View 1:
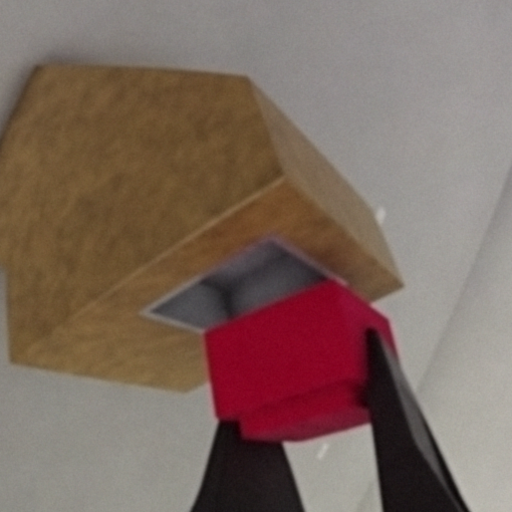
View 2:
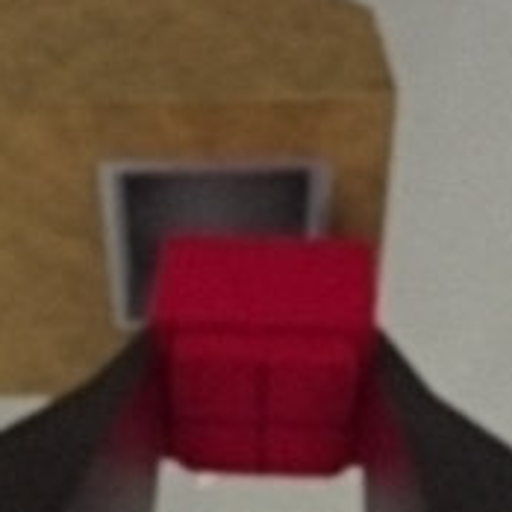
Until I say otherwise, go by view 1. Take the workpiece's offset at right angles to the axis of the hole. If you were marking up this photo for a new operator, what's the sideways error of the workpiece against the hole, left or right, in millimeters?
Right, 10 mm

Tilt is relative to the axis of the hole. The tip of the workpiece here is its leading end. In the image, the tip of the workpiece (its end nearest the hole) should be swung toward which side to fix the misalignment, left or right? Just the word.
left

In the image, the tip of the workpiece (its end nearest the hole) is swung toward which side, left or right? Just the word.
right

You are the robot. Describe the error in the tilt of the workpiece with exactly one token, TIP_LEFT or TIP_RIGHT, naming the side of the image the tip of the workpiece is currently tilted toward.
TIP_RIGHT

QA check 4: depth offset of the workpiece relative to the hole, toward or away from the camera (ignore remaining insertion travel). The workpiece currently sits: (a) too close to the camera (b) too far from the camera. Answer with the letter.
b

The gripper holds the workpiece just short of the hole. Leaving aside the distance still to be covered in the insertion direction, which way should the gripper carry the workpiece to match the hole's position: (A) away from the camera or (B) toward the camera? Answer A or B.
B

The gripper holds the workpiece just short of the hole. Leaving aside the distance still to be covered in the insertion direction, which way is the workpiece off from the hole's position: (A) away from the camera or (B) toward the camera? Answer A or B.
A
